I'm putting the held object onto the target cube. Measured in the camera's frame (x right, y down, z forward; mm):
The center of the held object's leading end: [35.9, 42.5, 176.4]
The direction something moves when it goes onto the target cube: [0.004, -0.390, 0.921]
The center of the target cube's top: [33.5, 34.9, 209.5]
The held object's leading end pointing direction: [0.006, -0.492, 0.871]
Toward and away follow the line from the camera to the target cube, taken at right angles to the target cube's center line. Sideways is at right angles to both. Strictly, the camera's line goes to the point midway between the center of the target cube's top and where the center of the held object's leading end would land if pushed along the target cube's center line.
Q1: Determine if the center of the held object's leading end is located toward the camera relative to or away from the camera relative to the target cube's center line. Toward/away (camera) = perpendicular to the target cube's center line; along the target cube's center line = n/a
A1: Toward
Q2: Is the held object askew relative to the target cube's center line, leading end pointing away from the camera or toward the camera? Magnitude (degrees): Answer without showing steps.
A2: 6° toward
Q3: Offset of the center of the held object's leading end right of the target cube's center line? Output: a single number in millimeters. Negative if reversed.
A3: 4.2
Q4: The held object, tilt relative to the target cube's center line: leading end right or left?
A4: Right
